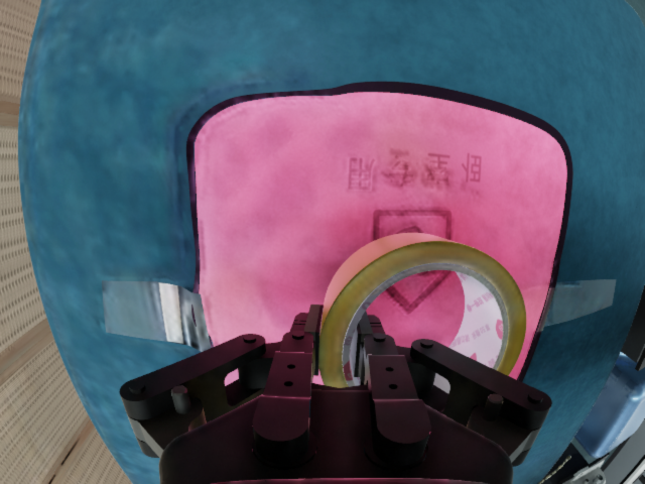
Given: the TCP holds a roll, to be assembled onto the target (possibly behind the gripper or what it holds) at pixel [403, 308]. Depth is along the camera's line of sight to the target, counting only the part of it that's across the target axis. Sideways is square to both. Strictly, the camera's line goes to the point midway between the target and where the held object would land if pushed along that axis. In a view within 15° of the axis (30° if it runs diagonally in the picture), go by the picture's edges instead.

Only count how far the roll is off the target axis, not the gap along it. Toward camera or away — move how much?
13.7 mm away from the camera.

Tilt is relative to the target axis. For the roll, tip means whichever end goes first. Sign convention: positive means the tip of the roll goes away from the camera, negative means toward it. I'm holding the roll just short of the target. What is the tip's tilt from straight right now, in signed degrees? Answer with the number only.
9
